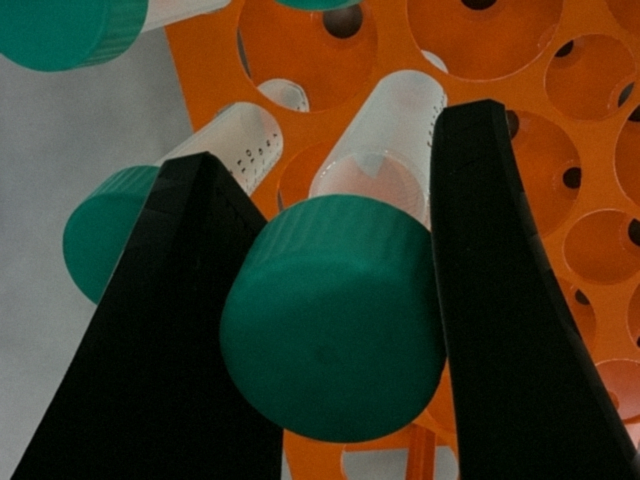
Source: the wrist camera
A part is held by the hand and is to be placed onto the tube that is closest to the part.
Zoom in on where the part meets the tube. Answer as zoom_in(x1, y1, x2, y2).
zoom_in(210, 80, 560, 430)
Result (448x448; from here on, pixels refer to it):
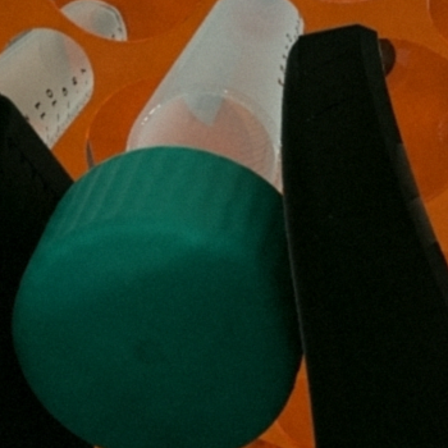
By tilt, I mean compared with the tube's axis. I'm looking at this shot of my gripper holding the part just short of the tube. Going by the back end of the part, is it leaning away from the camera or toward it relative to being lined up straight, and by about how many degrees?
Away from the camera, 3°
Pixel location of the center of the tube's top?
[204, 163]
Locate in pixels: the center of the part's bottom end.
[178, 271]
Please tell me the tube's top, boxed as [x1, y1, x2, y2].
[125, 85, 284, 236]
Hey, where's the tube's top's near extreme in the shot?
[230, 88]
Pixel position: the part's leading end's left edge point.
[49, 226]
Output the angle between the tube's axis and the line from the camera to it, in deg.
21°
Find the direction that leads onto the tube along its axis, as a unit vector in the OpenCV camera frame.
[0.18, -0.38, 0.91]
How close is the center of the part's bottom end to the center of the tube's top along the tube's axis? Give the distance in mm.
24.2 mm
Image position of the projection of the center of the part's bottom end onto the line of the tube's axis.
[166, 268]
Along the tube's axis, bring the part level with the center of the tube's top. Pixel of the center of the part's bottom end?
[213, 165]
